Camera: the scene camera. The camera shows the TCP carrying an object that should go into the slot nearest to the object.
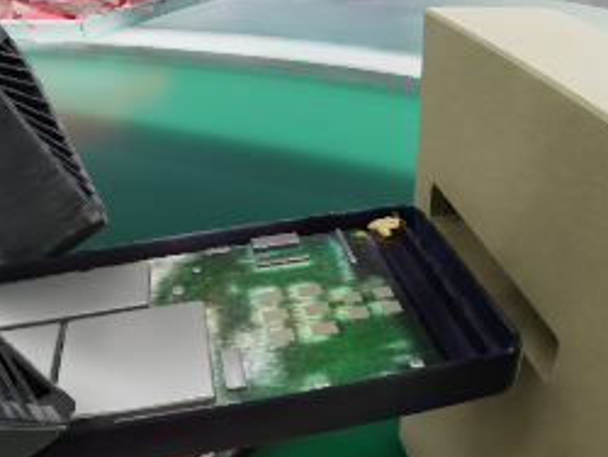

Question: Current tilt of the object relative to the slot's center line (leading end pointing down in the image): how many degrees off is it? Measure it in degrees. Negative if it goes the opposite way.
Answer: 0
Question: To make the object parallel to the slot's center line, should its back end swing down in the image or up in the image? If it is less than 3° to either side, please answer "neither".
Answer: neither
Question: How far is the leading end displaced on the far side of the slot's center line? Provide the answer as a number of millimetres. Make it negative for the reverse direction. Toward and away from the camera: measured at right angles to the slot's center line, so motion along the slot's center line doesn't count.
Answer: 1.6
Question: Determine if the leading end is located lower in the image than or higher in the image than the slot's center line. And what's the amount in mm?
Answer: Lower, 1.7 mm
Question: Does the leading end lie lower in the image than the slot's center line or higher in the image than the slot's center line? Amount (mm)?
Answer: Lower, 1.7 mm
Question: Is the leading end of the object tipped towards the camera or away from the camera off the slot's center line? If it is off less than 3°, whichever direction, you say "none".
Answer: none
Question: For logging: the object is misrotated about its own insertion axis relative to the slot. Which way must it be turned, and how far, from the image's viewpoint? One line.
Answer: clockwise 3 degrees
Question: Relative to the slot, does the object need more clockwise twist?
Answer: Yes.
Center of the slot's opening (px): (482, 269)
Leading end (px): (463, 281)
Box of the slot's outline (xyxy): [429, 180, 560, 387]
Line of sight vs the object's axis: 68°
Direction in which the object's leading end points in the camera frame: [0.95, -0.15, 0.26]
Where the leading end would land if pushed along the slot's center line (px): (480, 279)
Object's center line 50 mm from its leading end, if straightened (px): (172, 330)
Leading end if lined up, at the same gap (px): (465, 271)
